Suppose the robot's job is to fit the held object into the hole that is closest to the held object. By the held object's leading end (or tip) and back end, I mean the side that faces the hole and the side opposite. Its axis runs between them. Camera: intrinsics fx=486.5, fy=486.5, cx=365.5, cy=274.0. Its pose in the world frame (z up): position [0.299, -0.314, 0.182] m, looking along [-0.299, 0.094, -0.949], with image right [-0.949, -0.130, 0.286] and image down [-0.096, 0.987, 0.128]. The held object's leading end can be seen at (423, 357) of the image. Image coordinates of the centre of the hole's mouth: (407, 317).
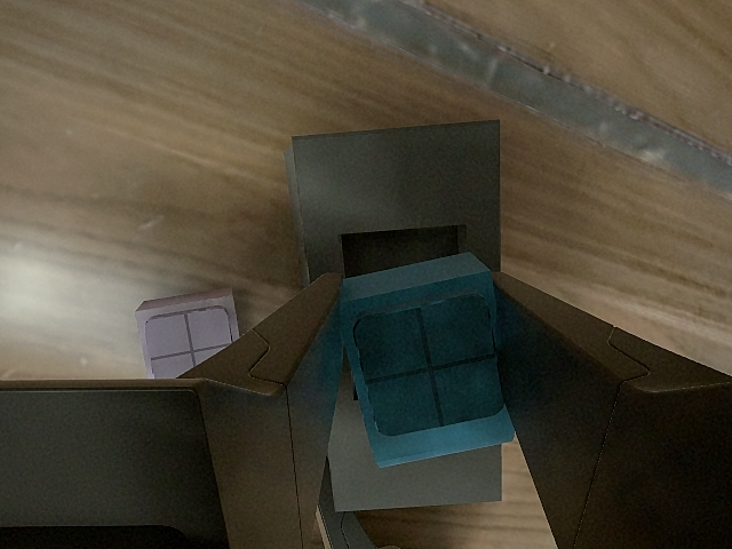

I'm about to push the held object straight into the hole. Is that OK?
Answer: No. Roll the held object 8 deg clockwise, as seen from its back end. Shift the held object 1.7 mm left and 3.0 mm toward the camera. Then push it straight in.
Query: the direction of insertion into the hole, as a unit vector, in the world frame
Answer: [-0.26, -0.17, -0.95]
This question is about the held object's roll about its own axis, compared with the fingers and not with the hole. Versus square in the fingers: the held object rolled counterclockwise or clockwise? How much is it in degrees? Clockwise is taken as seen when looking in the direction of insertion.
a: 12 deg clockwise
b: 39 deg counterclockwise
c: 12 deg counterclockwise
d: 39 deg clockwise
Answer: c
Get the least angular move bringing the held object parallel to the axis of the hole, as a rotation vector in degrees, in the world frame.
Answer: [-2, 0, 0]
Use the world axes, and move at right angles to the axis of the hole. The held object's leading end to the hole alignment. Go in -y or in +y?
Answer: -y
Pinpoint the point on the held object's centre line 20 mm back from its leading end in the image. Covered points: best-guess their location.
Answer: (434, 396)
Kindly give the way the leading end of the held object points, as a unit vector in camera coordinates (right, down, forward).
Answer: [-0.01, -0.24, 0.97]
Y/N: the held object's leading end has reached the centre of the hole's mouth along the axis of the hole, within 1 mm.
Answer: no
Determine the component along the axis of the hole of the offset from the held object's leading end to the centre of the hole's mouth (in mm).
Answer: 21.5 mm
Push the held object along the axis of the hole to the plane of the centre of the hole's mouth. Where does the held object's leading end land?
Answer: (415, 325)
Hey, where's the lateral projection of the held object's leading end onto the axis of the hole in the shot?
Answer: (413, 347)
